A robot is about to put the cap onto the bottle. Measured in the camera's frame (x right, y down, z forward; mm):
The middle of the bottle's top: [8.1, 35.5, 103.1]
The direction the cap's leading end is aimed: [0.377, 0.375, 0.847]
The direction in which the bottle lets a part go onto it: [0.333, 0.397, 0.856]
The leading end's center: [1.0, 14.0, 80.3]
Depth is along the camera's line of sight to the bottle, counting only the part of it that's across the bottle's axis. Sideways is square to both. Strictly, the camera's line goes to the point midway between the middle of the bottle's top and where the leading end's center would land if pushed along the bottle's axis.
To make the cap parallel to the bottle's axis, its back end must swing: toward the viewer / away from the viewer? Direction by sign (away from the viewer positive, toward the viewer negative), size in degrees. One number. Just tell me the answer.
-2

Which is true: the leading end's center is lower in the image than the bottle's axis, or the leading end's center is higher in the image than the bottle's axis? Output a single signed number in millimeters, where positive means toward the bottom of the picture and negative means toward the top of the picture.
-10

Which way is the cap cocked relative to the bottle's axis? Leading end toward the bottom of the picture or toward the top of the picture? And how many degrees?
up, 2 deg
